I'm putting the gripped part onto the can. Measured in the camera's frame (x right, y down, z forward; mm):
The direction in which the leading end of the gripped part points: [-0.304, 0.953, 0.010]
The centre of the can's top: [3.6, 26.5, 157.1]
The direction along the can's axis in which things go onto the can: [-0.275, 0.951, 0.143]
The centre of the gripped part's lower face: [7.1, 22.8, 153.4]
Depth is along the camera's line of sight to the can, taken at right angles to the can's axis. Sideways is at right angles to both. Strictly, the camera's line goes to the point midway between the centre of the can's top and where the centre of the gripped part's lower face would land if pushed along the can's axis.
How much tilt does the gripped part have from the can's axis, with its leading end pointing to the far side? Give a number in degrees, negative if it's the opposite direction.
-8
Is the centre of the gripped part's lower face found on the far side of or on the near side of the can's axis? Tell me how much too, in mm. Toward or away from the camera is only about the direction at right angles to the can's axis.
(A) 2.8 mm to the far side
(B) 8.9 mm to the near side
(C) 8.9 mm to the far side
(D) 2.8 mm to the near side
D
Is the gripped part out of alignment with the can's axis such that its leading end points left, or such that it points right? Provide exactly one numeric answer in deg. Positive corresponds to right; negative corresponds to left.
-1
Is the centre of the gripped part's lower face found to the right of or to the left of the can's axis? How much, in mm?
right, 2.6 mm
